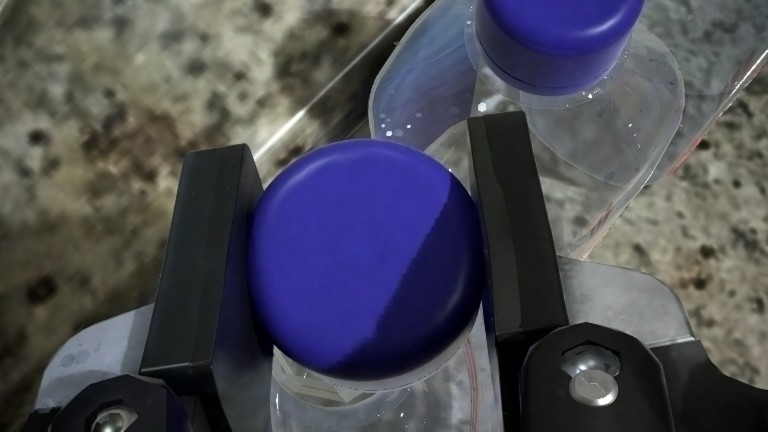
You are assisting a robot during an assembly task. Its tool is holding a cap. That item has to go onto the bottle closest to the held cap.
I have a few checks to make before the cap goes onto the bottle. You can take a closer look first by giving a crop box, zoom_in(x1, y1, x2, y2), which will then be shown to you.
zoom_in(190, 42, 580, 432)
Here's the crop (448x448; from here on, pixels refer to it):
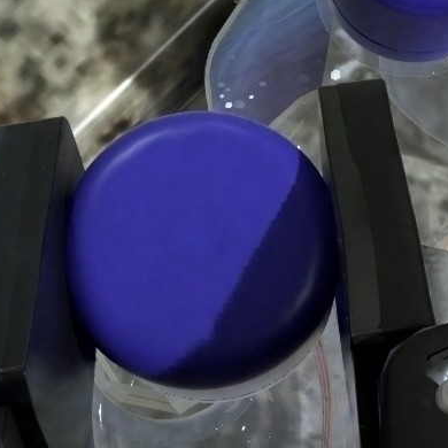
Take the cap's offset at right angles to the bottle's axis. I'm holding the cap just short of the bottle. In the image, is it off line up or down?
up
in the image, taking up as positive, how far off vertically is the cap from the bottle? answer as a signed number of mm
+1.1 mm
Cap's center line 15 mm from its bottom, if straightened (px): (205, 248)
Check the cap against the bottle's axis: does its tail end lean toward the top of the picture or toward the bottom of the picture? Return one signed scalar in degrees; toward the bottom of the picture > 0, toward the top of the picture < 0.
1
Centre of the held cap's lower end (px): (211, 277)
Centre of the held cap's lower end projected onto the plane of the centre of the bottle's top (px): (217, 308)
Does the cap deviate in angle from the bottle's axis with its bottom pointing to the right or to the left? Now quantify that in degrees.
2° right
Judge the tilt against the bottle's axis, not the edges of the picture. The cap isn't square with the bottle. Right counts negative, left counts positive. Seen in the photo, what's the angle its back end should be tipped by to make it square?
-2°
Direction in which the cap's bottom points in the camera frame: [0.06, 0.27, 0.96]
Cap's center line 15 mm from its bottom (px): (200, 250)
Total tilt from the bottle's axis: 2°
